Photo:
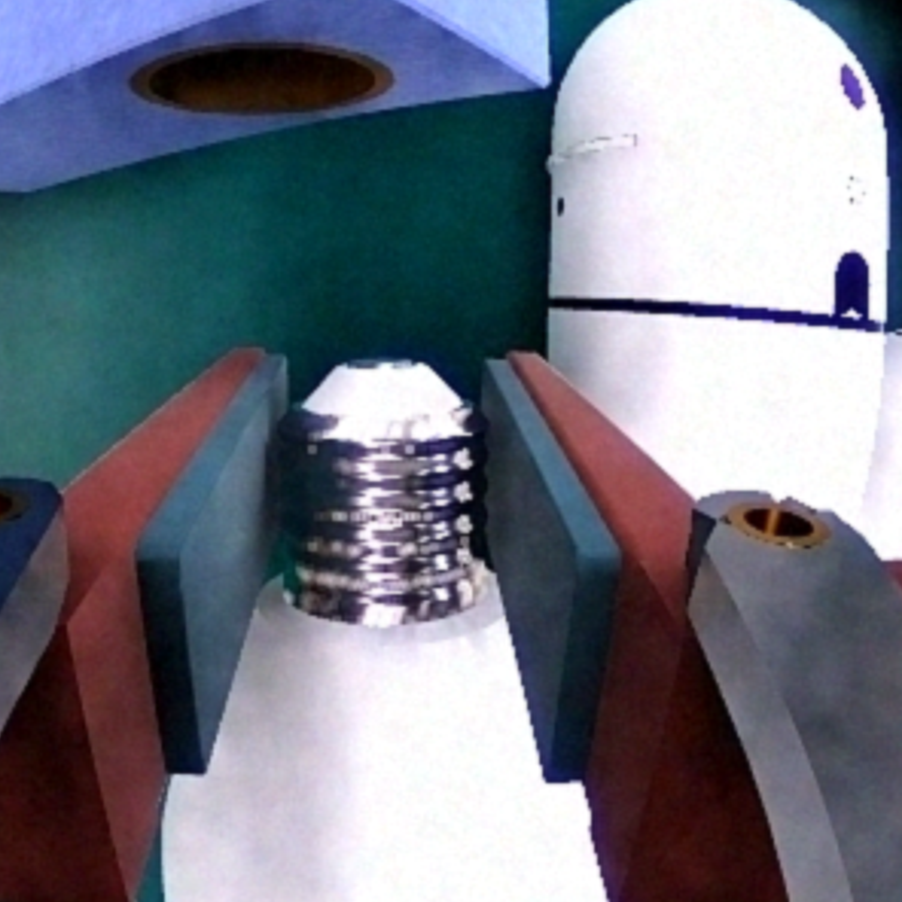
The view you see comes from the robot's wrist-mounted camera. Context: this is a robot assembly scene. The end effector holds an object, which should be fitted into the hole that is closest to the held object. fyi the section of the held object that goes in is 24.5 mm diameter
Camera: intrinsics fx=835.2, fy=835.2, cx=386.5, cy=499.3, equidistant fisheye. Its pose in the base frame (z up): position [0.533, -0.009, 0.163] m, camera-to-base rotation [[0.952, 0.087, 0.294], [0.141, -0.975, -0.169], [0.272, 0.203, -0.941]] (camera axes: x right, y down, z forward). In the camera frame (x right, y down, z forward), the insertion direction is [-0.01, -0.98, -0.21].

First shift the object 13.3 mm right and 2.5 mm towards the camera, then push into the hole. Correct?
Not yet. That move goes the wrong way. Shift the object 13.3 mm left and 2.5 mm towards the camera. Then slide it straight in.
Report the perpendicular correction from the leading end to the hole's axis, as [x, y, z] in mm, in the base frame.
[-13.4, -2.1, -0.2]
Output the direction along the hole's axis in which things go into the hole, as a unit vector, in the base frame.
[-0.16, 0.99, 0.00]
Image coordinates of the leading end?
(381, 360)
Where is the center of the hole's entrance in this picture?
(261, 83)
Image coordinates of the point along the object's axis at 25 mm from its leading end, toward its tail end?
(385, 568)
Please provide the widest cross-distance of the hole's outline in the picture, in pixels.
227 px
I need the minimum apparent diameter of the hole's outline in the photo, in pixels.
62 px
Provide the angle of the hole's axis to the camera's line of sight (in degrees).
74°
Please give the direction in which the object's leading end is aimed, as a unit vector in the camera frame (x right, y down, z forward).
[-0.01, -0.97, -0.24]
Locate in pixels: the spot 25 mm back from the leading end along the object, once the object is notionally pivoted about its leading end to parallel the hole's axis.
(383, 570)
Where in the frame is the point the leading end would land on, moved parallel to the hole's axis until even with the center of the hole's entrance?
(379, 87)
